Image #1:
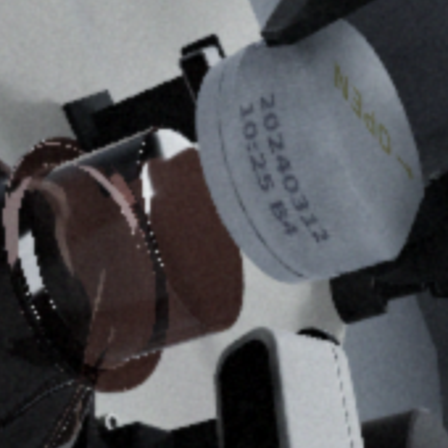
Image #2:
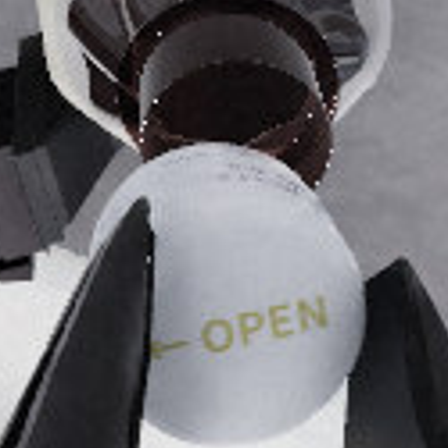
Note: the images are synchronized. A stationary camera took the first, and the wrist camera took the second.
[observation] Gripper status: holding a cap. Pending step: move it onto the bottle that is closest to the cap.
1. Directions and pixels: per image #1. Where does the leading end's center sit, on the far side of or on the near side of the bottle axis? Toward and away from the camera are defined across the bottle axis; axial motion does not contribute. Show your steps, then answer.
Image #1: leading end at (268, 169), bottle at (198, 225)
Image #2: leading end at (209, 257), bottle at (235, 146)
Let g be the gap along the axis, d the offset away from image #1's camera, and s the offset downward in image #1
s ≈ -3.6 mm
In image #1 it looks 10.8 mm out along the axis: 0.92 g + 0.38 d + 0.01 s = 10.8
In image #2 it looks -5.5 mm across the axis (right is positive): -0.7 d - 0.71 s = -5.5
Solving: g = 7.0 mm, d = 11.5 mm
Answer: far side

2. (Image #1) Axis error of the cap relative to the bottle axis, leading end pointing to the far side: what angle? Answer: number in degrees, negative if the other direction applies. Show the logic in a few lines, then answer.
If it were straight, the cap would be seen about 74° from end-on
It's seen about 62° from end-on
Its rear end leans 74 - 62 = 12° to the near side, so its leading end points to the far side
Answer: 12

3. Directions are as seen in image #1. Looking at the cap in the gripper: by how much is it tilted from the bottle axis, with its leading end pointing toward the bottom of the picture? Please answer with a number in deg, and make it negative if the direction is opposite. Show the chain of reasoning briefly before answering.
Leading end at (268, 169)
10 mm back along its center line: (337, 144)
If it were straight, that would be at (342, 142)
The difference has a component of 1.0 px toward the bottom of the picture
At about 8.19 px/mm, that's 1.0 / 8.19 = 0.1 mm
Its rear end leans asin(0.1 / 10) = 1° that way, so its leading end points toward the top of the picture
Answer: -1

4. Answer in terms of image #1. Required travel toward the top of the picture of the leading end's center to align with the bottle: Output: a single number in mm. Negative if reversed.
-3.6
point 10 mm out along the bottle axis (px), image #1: (277, 198)
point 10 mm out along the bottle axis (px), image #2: (244, 194)
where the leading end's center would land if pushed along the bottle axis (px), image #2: (206, 221)
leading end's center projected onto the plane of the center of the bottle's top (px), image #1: (220, 186)
